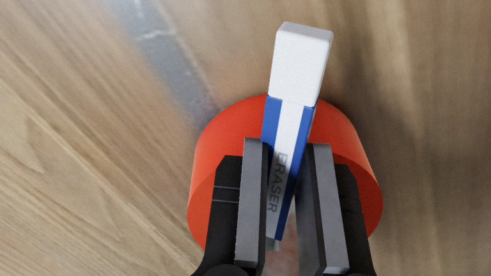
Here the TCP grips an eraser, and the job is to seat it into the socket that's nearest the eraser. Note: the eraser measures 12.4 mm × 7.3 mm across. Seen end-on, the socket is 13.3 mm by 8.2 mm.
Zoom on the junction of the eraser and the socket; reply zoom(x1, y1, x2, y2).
zoom(200, 90, 380, 270)
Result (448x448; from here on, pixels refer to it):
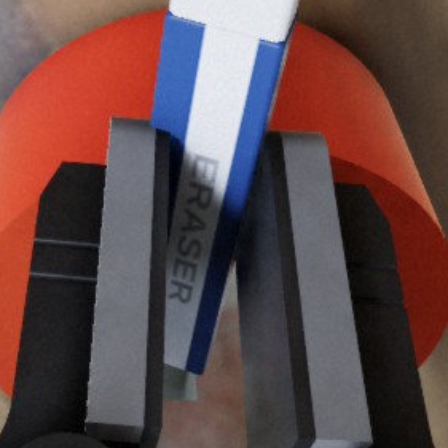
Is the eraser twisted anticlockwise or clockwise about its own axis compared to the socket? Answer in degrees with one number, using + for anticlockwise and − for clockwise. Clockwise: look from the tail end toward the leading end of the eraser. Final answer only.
-21
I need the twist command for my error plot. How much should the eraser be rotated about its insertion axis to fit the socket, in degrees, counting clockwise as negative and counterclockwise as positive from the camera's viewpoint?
21°
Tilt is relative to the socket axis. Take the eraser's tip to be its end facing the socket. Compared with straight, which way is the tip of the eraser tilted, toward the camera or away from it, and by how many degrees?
Away from the camera, 2°
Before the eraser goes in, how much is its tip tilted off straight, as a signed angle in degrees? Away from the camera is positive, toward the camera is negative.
+2°
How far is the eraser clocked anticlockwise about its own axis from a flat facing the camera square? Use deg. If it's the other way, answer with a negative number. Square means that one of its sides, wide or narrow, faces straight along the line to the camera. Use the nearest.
-8
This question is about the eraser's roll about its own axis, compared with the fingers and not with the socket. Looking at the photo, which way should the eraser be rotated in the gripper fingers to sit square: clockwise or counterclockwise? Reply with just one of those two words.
counterclockwise
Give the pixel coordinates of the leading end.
[167, 343]
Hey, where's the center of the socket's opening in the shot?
[151, 375]
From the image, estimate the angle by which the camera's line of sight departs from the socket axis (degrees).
36°
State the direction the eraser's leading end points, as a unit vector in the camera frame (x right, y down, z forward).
[-0.07, 0.75, 0.66]
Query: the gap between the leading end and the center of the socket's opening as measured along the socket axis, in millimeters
7.8 mm
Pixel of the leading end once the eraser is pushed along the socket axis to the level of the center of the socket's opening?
[161, 375]
